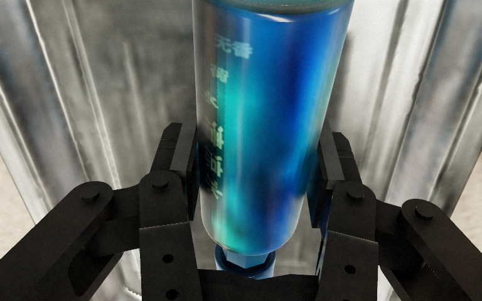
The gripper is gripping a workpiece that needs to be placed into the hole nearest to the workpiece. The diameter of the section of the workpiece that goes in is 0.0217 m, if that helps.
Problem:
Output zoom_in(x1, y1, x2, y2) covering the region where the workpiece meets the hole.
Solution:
zoom_in(130, 80, 340, 290)
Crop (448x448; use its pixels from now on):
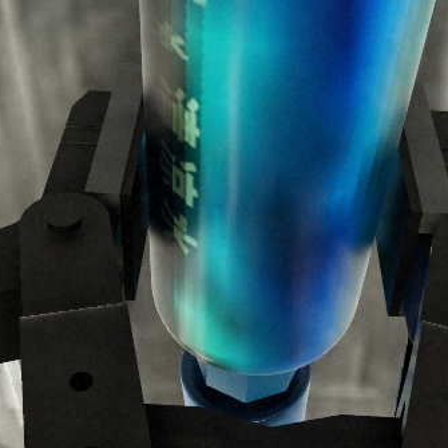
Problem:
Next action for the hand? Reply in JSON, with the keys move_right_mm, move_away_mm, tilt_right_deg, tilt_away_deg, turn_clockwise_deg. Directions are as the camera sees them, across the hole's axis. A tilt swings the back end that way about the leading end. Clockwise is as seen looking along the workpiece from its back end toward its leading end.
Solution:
{"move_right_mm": -0.5, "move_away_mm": 1.7, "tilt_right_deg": -3, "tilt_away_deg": 7, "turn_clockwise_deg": 0}
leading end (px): (248, 352)
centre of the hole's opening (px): (245, 364)
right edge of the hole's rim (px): (302, 364)
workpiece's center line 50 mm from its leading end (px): (263, 198)
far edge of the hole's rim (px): (245, 320)
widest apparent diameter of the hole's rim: 112 px
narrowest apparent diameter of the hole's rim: 92 px
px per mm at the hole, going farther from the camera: 3.7
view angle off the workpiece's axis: 31 deg
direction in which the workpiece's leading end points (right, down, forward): [-0.05, 0.70, 0.72]
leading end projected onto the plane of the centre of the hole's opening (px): (248, 370)
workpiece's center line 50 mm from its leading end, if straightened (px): (247, 173)
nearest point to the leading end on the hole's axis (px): (245, 346)
